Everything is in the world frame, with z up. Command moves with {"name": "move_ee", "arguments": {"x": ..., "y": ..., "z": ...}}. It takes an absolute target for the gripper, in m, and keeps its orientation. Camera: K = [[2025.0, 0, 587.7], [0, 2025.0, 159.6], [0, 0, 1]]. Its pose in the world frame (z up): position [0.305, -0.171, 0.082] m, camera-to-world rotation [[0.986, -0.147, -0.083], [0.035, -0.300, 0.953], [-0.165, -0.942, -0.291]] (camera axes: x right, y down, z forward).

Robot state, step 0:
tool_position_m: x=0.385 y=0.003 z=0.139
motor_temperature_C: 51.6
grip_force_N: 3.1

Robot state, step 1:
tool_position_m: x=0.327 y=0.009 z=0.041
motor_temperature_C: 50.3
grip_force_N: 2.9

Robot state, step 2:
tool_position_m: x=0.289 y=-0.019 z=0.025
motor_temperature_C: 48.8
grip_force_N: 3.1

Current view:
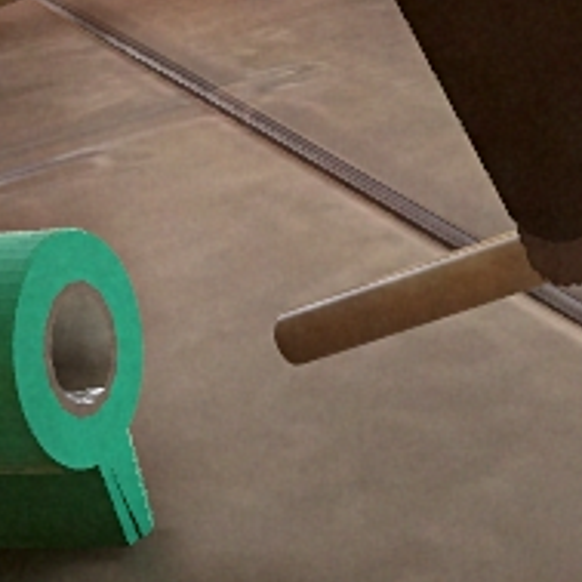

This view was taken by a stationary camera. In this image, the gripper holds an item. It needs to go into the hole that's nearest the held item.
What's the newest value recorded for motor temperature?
48.8 C
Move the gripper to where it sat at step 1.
{"name": "move_ee", "arguments": {"x": 0.327, "y": 0.009, "z": 0.041}}
